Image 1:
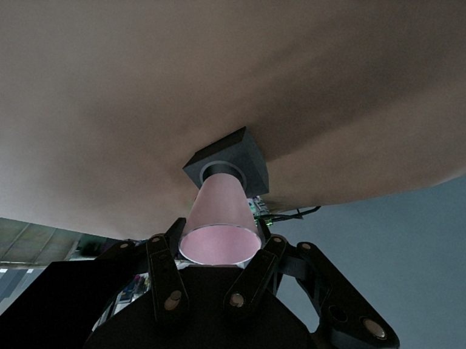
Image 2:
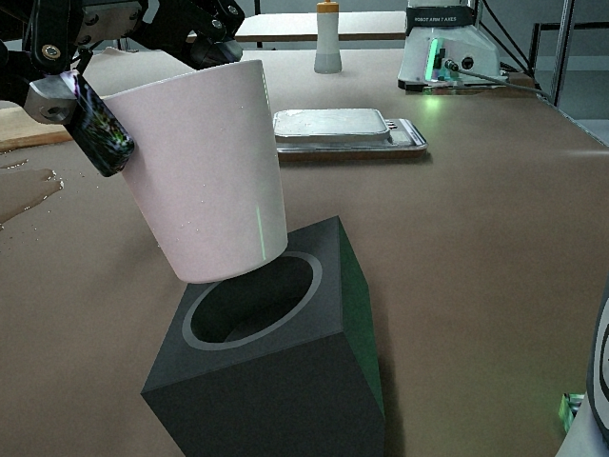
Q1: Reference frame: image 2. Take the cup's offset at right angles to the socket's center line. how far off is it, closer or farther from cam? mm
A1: farther, 5.2 mm
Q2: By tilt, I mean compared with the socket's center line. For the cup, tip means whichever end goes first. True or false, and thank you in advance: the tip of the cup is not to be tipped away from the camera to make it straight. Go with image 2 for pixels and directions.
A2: False
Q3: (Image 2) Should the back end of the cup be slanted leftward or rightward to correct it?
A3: It should be slanted leftward.
